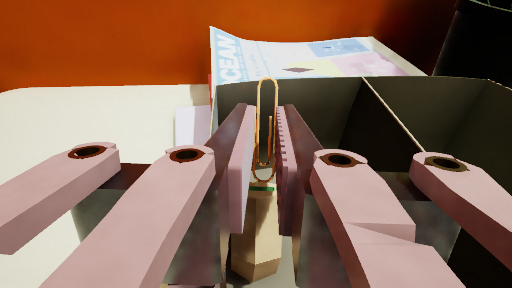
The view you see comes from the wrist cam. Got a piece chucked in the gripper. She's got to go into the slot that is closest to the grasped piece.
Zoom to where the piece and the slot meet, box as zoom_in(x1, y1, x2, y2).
zoom_in(200, 100, 340, 240)
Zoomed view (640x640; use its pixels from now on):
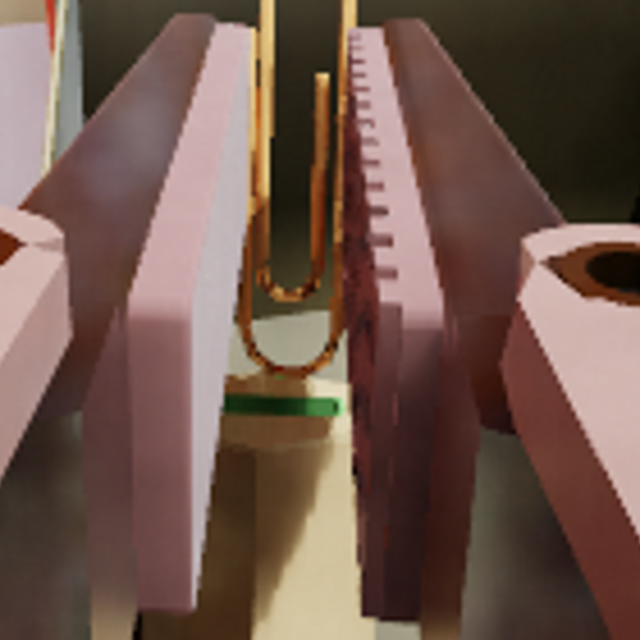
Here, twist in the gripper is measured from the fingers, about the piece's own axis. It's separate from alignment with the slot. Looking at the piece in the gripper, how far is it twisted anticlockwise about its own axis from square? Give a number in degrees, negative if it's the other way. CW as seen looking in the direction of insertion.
-5
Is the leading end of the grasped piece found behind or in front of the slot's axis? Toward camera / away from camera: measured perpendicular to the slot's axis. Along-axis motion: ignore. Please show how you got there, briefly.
Leading end at [288, 378], slot at [264, 404]
Gap along the axis ≈ 3.6 mm
Pushed straight in, it lands at [288, 412]
Its miss has a component of 7.1 px toward the viewer
Scale that way ≈ 3.05 px/mm
Offset = 7.1 / 3.05 = 2.3 mm
=> in front
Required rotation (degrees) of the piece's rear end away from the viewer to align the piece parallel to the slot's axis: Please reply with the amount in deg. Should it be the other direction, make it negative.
3
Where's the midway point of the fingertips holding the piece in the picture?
[295, 131]
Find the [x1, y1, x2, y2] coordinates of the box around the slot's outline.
[185, 393, 340, 416]
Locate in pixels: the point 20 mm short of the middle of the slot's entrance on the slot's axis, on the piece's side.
[267, 212]
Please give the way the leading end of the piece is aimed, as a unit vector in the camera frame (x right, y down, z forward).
[-0.02, 0.98, 0.19]
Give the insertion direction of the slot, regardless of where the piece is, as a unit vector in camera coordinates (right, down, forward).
[-0.01, 0.99, 0.13]
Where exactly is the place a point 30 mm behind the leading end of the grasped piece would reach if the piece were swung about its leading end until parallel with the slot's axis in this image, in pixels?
[294, 77]
